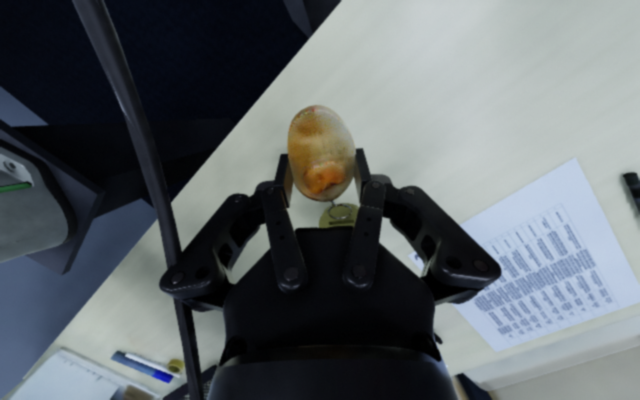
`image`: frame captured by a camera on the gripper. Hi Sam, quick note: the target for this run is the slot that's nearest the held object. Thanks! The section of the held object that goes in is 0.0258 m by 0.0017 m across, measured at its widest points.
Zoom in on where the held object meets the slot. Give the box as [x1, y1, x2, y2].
[300, 150, 400, 250]
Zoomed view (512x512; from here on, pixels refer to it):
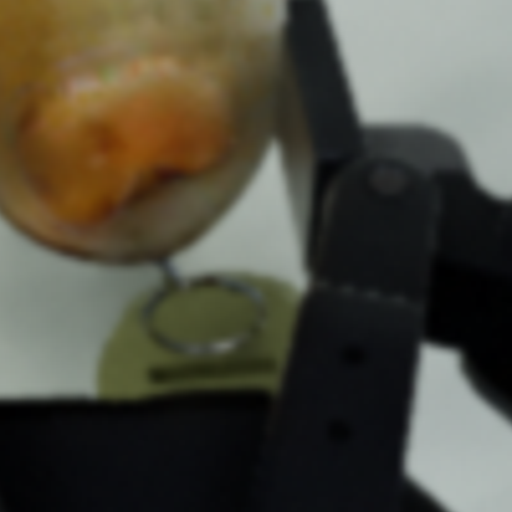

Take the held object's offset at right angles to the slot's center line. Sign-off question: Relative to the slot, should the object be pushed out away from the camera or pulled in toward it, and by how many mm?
In toward the camera, 2 mm

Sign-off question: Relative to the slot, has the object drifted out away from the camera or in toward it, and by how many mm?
Out away from the camera, 2 mm

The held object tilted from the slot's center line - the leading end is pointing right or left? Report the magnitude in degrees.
Left, 1.0 degrees

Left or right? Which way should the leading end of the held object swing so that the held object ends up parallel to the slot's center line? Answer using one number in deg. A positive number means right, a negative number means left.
1.0

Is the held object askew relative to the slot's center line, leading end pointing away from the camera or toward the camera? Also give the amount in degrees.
Toward, 0.4 degrees
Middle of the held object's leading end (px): (208, 351)
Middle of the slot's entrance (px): (211, 370)
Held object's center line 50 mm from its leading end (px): (188, 196)
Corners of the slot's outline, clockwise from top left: (145, 368), (276, 356), (278, 373), (146, 384)
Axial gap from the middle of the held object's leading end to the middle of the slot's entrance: 4 mm
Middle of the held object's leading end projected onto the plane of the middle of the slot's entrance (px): (210, 361)
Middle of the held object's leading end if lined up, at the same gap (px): (209, 361)
